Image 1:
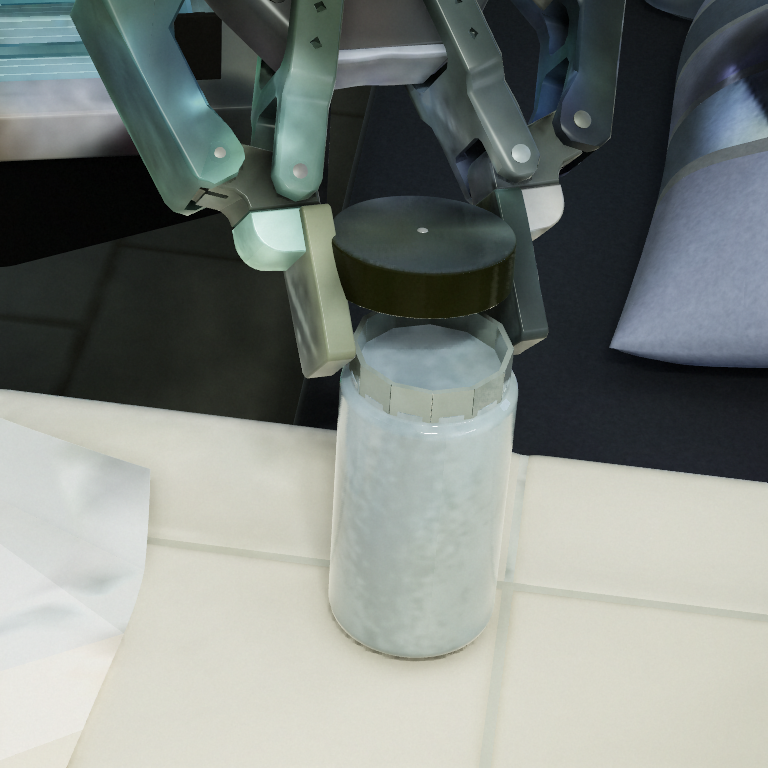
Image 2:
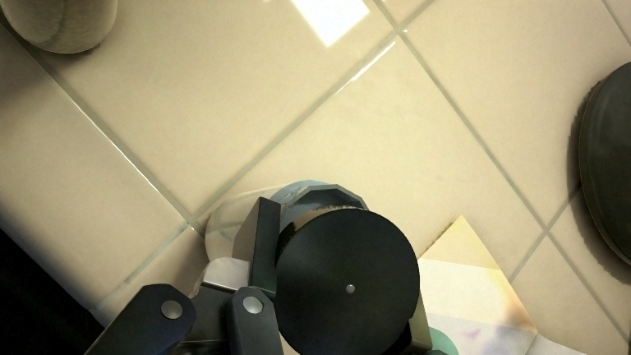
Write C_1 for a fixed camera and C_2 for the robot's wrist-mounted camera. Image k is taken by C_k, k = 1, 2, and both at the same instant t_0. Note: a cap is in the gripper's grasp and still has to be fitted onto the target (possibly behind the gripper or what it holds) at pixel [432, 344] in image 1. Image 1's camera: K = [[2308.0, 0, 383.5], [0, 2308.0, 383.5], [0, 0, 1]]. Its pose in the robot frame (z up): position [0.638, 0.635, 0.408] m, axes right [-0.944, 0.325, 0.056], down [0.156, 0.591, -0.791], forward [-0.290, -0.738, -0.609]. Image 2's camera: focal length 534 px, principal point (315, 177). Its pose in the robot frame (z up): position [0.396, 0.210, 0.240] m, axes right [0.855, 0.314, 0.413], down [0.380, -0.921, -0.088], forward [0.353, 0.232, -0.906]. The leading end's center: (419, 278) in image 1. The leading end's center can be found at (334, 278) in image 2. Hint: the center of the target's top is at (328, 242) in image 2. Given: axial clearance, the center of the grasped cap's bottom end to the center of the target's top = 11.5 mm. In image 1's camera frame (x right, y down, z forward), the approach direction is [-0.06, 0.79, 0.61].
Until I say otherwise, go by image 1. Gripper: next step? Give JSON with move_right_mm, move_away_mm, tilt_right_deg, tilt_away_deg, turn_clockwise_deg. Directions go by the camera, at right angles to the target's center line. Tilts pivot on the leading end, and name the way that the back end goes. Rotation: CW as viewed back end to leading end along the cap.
{"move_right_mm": 4.4, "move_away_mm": -10.0, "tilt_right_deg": 1, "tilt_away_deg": -10, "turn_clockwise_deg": 0}
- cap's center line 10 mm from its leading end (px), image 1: (422, 239)
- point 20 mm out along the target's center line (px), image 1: (438, 274)
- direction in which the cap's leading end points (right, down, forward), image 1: [-0.05, 0.89, 0.46]
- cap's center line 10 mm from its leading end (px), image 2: (346, 286)
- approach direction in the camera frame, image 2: [-0.41, 0.09, 0.91]
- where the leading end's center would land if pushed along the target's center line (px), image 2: (318, 275)
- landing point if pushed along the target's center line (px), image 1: (416, 318)
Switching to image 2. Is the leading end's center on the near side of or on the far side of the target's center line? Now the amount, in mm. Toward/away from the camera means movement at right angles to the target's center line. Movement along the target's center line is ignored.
2.2 mm to the near side
